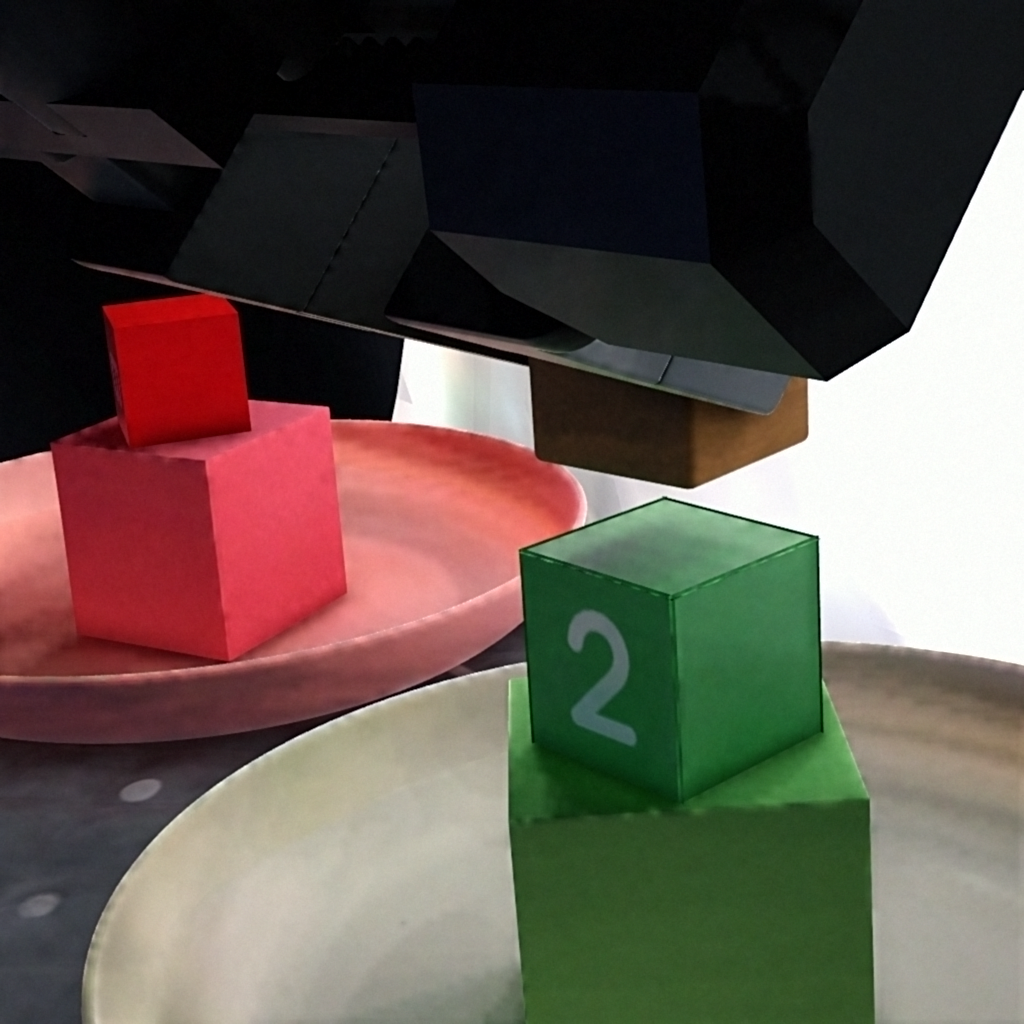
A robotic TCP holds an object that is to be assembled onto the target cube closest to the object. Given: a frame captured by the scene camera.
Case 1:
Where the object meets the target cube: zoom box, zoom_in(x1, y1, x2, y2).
zoom_in(350, 270, 980, 900)
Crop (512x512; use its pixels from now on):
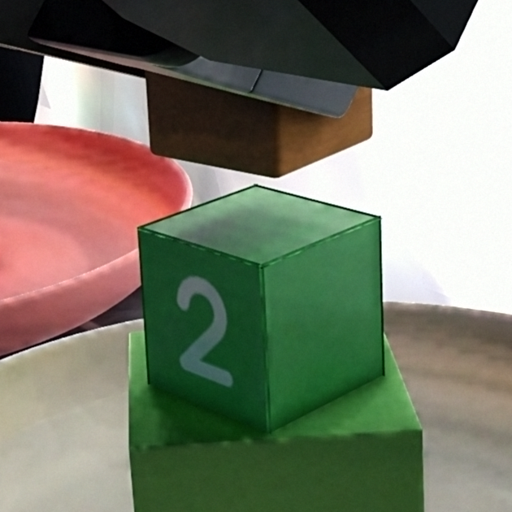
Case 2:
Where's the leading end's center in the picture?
(262, 147)
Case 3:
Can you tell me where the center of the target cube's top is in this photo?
(258, 223)
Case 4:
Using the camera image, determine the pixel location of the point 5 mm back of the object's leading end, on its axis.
(260, 120)
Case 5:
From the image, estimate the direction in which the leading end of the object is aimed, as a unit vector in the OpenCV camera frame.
[0.06, 0.95, 0.31]
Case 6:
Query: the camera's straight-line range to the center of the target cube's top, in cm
26.8 cm
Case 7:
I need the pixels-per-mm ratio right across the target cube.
5.7
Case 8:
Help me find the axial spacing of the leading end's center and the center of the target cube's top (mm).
11.1 mm
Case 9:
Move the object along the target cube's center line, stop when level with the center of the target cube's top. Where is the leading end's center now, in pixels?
(264, 206)
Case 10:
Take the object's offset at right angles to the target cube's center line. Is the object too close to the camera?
No.
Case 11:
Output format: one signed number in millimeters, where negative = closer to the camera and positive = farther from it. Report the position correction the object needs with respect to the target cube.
-8.9
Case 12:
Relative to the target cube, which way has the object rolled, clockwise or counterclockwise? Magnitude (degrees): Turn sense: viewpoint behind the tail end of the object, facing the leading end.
counterclockwise, 6°
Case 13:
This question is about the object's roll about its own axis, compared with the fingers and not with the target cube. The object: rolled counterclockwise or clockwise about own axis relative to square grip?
counterclockwise
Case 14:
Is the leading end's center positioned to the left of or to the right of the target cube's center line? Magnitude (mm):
right, 1.2 mm
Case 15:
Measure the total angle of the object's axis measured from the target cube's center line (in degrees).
0°
